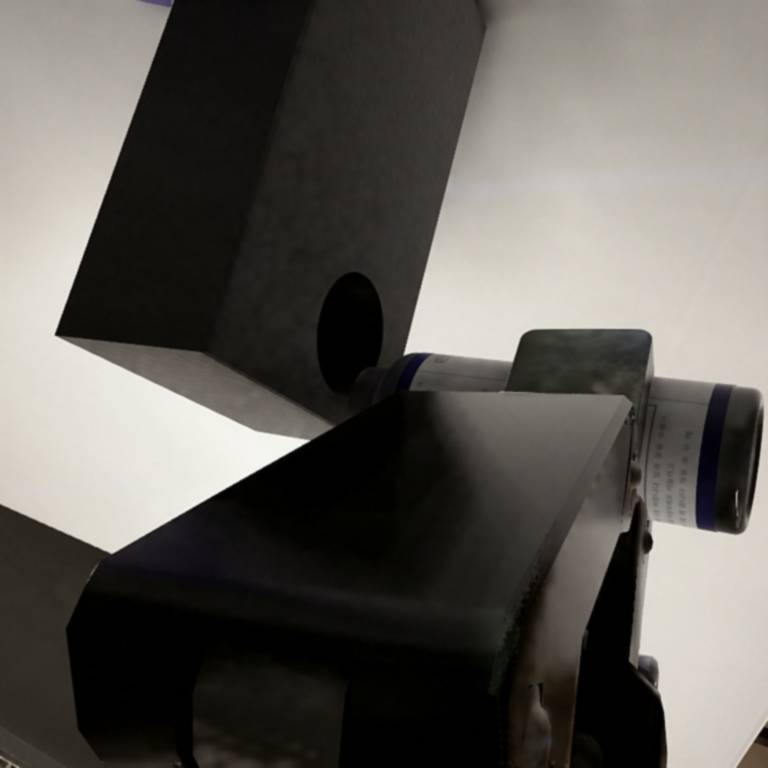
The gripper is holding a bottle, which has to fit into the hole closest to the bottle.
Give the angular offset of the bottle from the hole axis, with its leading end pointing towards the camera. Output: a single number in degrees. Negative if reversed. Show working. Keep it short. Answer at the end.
If it were straight, the bottle would be seen about 60° from end-on
It's seen about 61° from end-on
Its tail end leans 61 - 60 = 1° further from the camera, so its leading end points nearer to the camera
Answer: 1

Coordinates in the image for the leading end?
(368, 407)

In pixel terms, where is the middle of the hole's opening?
(352, 334)

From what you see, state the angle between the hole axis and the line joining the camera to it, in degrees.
58°

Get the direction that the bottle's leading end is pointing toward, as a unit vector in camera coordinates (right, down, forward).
[-0.88, -0.11, 0.47]

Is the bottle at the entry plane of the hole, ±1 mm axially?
No

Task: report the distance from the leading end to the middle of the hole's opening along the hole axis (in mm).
4.8 mm

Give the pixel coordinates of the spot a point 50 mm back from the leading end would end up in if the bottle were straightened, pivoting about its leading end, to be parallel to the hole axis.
(624, 442)

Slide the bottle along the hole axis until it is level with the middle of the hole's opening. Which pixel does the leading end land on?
(347, 404)

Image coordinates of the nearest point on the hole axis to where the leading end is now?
(373, 336)
